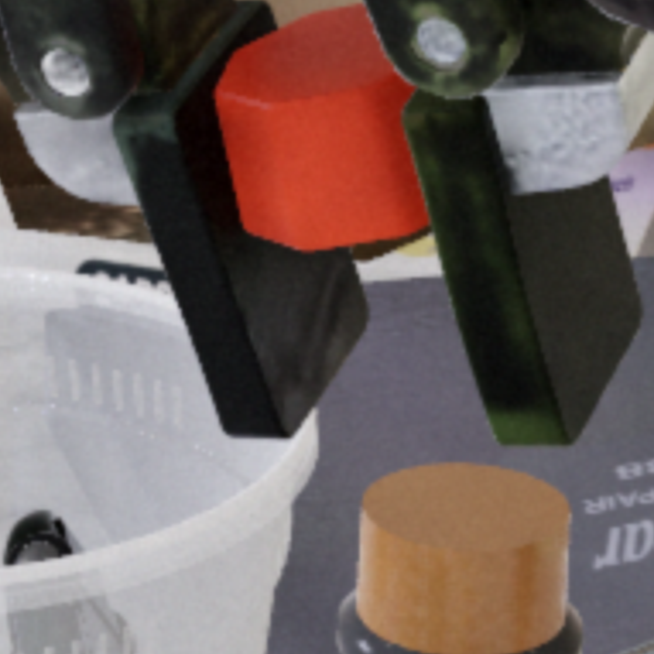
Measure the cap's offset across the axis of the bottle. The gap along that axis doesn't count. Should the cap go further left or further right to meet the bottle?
right
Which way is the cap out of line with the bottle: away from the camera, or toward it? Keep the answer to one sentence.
It is out of line toward the camera.
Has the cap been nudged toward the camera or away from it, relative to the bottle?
Toward it
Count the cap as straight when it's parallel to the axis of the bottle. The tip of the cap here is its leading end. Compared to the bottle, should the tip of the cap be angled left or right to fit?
Left.
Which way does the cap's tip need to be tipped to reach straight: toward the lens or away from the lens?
Toward the lens, by 4°.
